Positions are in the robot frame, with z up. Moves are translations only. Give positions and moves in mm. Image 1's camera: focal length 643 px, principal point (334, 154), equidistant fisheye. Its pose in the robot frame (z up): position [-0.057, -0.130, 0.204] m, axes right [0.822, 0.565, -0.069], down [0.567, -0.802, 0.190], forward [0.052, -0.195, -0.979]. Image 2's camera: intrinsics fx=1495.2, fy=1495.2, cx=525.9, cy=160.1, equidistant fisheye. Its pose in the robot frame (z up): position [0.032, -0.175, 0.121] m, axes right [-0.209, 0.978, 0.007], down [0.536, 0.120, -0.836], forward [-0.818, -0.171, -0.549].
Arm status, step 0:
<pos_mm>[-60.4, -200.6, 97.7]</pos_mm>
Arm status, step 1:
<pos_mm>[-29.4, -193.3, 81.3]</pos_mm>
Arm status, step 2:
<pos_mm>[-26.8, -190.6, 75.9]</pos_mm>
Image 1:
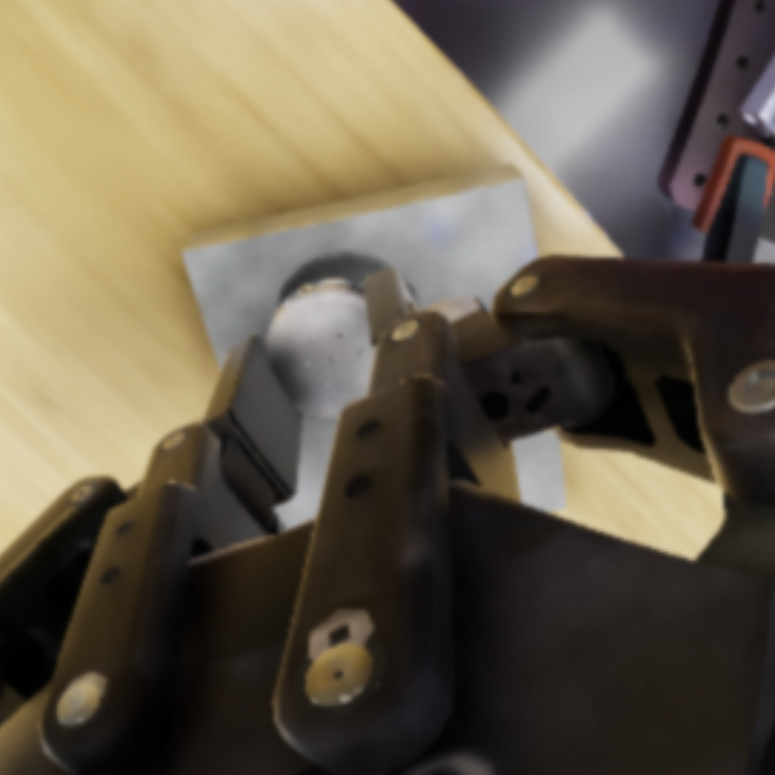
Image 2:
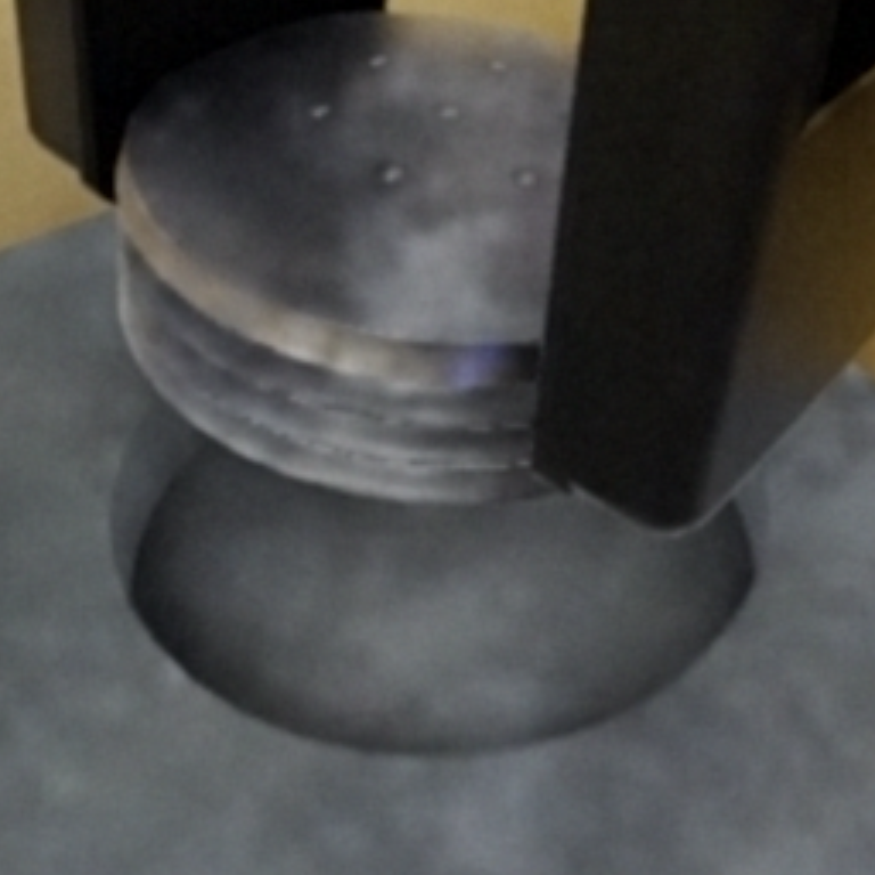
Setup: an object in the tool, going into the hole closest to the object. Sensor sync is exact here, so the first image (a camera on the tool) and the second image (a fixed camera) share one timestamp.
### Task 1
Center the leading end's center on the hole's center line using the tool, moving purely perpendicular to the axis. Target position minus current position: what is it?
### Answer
[1.7, 0.9, 0.0]
